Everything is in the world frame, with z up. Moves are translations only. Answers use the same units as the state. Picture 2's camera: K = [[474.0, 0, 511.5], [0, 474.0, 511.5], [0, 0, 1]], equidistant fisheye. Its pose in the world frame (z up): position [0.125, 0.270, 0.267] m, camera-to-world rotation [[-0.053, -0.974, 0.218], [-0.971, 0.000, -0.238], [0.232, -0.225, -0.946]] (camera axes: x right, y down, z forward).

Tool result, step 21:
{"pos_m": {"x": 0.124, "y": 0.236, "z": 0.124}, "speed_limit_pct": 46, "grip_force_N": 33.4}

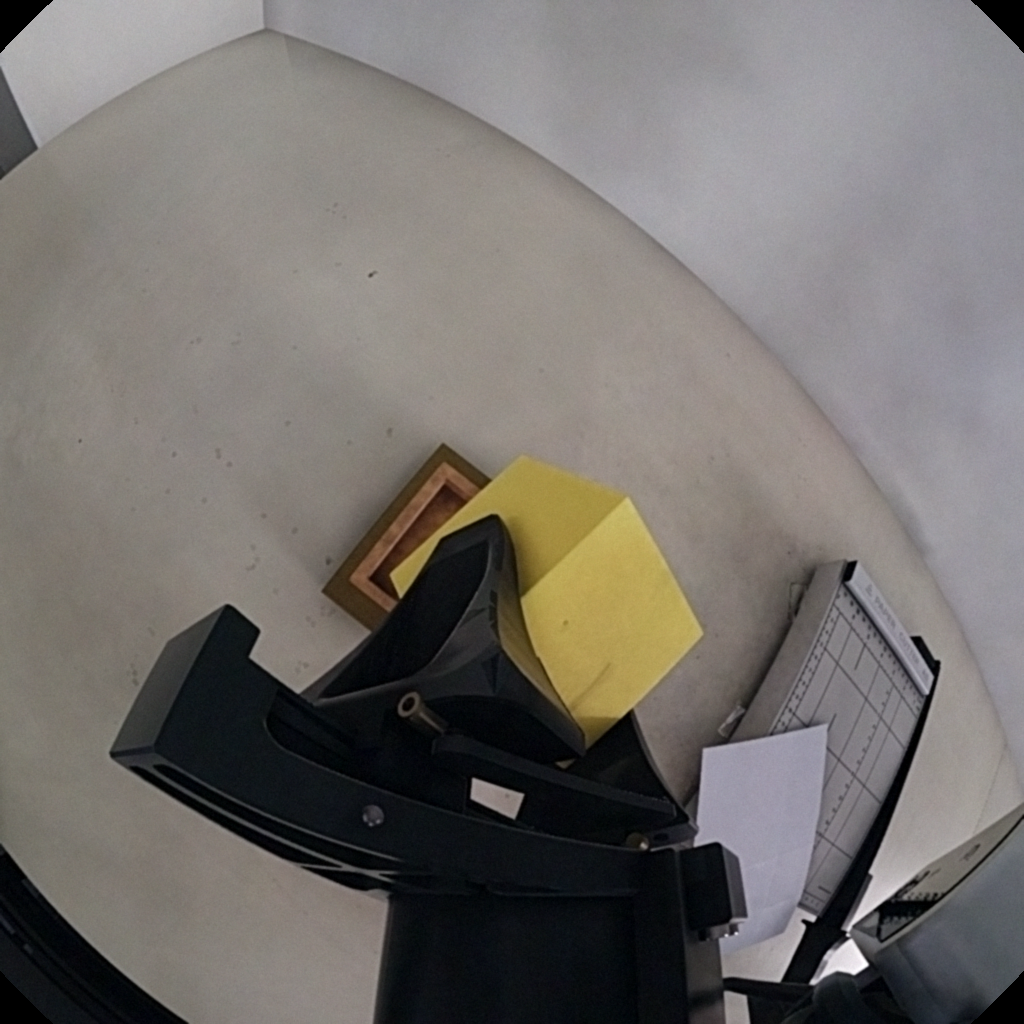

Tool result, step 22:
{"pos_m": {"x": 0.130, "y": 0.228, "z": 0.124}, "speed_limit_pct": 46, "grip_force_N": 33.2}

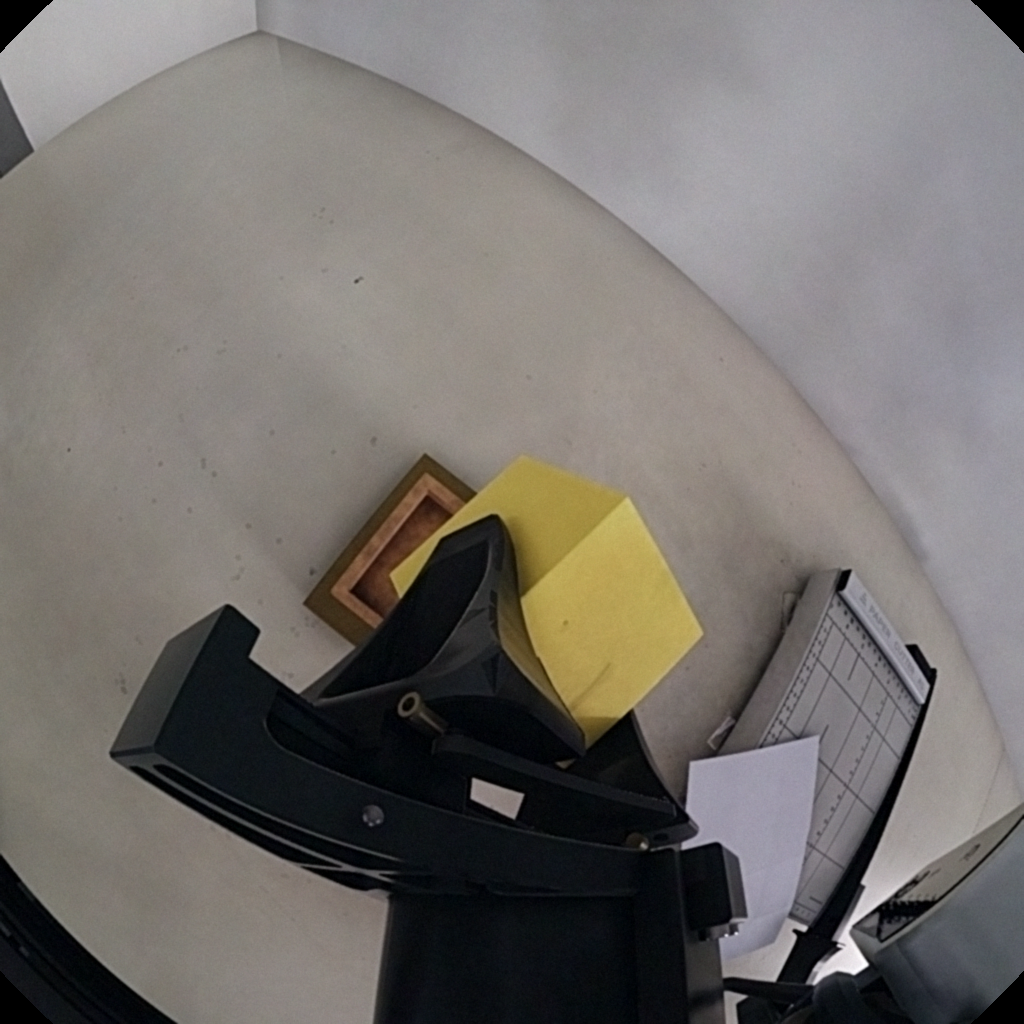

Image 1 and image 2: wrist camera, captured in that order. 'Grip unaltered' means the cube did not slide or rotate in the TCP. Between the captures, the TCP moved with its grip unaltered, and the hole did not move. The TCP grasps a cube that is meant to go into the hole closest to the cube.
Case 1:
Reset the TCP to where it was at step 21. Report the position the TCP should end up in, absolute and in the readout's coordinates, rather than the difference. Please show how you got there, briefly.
Now at {"x": 0.130, "y": 0.228, "z": 0.124}
Move by {"x": -0.006, "y": 0.008, "z": 0.000}
x: 0.130 - 0.006 = 0.124
y: 0.228 + 0.008 = 0.236
z: 0.124 + 0.000 = 0.124
Final answer: {"x": 0.124, "y": 0.236, "z": 0.124}

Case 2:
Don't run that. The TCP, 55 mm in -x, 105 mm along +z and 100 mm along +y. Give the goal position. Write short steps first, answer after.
Now at {"x": 0.130, "y": 0.228, "z": 0.124}
Move by {"x": -0.055, "y": 0.100, "z": 0.105}
x: 0.130 - 0.055 = 0.075
y: 0.228 + 0.100 = 0.328
z: 0.124 + 0.105 = 0.229
Final answer: {"x": 0.075, "y": 0.328, "z": 0.229}
